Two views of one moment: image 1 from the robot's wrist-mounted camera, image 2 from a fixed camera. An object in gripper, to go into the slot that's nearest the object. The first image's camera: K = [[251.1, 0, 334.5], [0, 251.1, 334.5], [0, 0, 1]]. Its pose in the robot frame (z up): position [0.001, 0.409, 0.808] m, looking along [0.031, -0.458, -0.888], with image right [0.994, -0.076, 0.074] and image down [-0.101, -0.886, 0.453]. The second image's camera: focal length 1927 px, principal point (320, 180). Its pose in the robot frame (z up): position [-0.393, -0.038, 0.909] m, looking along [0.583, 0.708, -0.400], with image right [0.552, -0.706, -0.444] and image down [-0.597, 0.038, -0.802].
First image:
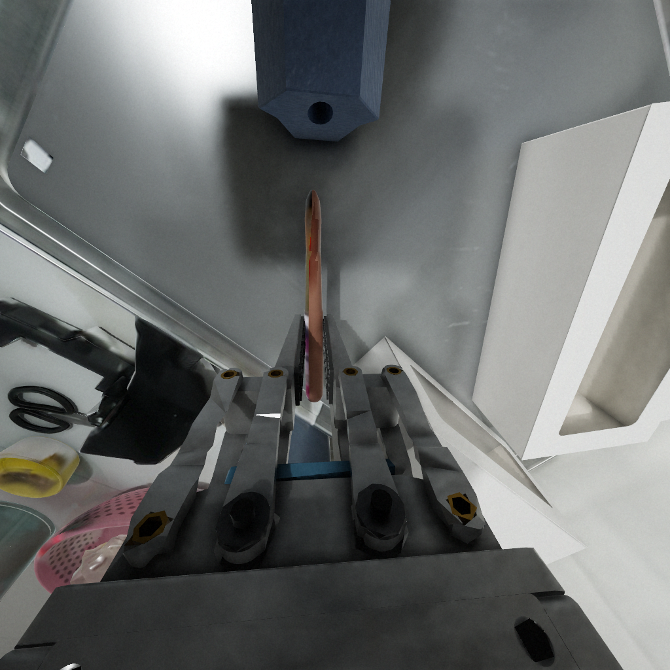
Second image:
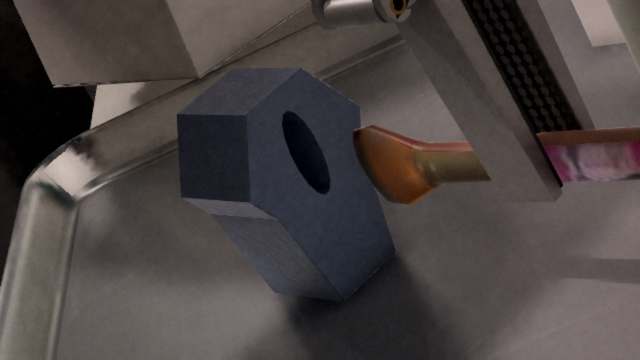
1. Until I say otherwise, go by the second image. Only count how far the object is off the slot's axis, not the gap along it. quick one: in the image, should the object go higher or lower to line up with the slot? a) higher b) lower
a
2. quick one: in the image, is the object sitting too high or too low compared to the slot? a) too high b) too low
b
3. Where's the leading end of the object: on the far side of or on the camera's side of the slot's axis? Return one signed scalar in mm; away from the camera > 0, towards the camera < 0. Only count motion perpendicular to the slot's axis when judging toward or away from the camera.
-1
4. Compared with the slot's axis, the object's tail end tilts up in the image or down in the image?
Up
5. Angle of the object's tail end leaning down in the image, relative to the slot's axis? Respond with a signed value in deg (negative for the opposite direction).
-3.5
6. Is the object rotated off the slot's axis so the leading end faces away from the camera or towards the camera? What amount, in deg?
1.3 degrees away
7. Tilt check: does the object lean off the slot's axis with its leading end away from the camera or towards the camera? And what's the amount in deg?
1.3 degrees away
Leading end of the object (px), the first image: (312, 191)
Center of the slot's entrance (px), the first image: (320, 114)
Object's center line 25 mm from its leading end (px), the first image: (313, 238)
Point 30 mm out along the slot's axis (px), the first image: (319, 183)
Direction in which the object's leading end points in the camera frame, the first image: [0.02, -0.92, -0.40]
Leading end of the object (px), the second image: (365, 166)
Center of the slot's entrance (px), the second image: (306, 153)
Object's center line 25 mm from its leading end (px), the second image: (413, 164)
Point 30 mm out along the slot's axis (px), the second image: (361, 155)
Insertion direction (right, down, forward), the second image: [-0.63, -0.04, 0.77]
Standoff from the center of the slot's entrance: 34 mm
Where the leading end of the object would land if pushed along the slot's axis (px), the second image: (302, 164)
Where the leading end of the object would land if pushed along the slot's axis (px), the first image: (313, 115)
